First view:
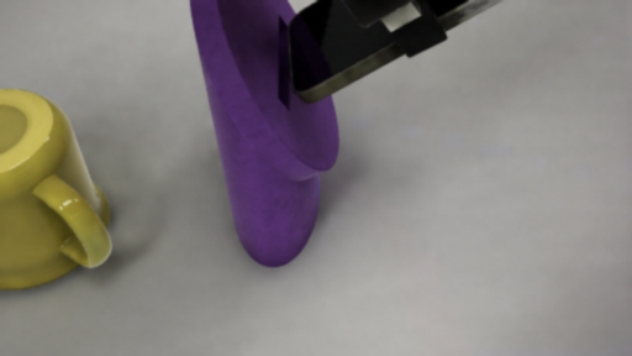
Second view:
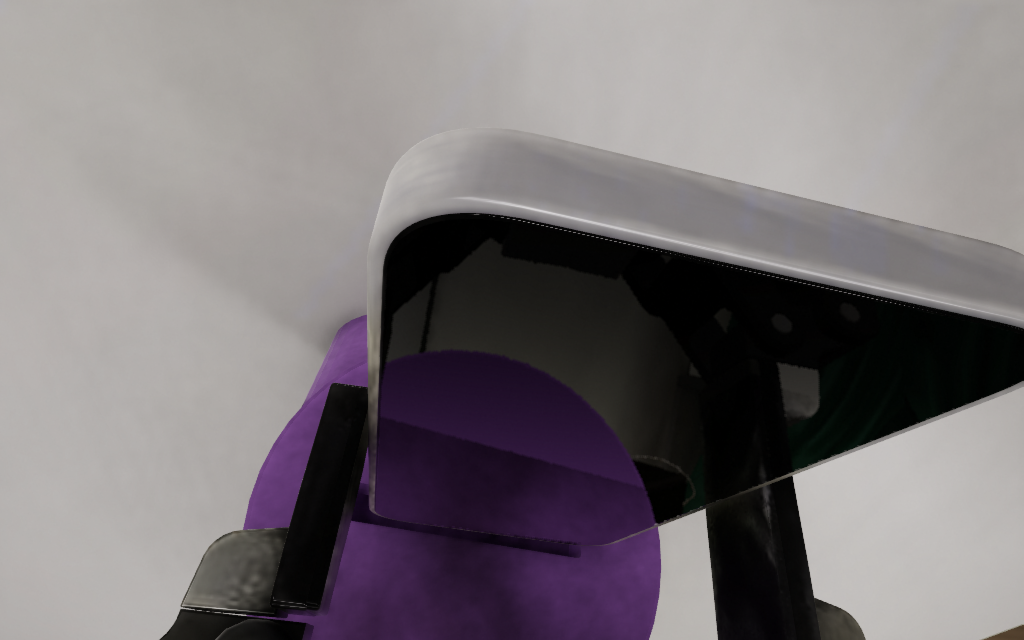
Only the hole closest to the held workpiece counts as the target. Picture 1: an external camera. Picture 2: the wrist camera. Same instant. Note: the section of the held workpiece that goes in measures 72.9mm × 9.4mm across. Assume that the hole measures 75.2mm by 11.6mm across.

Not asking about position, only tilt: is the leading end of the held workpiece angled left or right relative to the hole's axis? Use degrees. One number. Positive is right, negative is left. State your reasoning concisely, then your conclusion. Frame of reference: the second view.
Leading end at (489, 518)
50 mm back along its center line: (528, 480)
If it were straight, that would be at (536, 467)
The difference has a component of 8.3 px left
At about 4.05 px/mm, that's 8.3 / 4.05 = 2.0 mm
Its tail end leans asin(2.0 / 50) = 2° that way, so its leading end points right
Answer: +2
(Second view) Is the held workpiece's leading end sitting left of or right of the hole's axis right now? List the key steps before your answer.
Leading end at (489, 518), hole at (469, 520)
Gap along the axis ≈ 5.6 mm
Pushed straight in, it lands at (485, 522)
Its miss has a component of 16.3 px right
Scale that way ≈ 3.09 px/mm
Offset = 16.3 / 3.09 = 5.3 mm
Answer: Right
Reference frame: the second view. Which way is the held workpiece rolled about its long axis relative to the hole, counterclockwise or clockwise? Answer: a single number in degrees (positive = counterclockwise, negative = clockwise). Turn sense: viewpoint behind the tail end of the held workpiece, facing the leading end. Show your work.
Across its leading end, its midline runs from (393, 504) to (582, 531)
Matched to the hole, that would run from (393, 502) to (582, 533)
So it's rolled about 1° counterclockwise
Answer: +1
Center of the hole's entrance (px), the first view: (284, 60)
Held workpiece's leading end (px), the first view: (293, 63)
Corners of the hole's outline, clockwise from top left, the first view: (279, 14), (289, 28), (289, 112), (278, 98)
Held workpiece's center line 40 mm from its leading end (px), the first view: (354, 27)
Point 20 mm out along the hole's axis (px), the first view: (315, 46)
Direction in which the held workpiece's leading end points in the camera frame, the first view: [-0.83, 0.42, 0.36]
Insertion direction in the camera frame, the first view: [-0.87, 0.35, 0.34]
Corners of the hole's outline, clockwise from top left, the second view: (355, 481), (581, 521), (580, 558), (345, 519)
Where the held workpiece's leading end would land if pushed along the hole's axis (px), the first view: (284, 67)
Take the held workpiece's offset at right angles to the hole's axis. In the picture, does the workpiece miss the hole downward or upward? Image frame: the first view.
It misses downward in the picture.
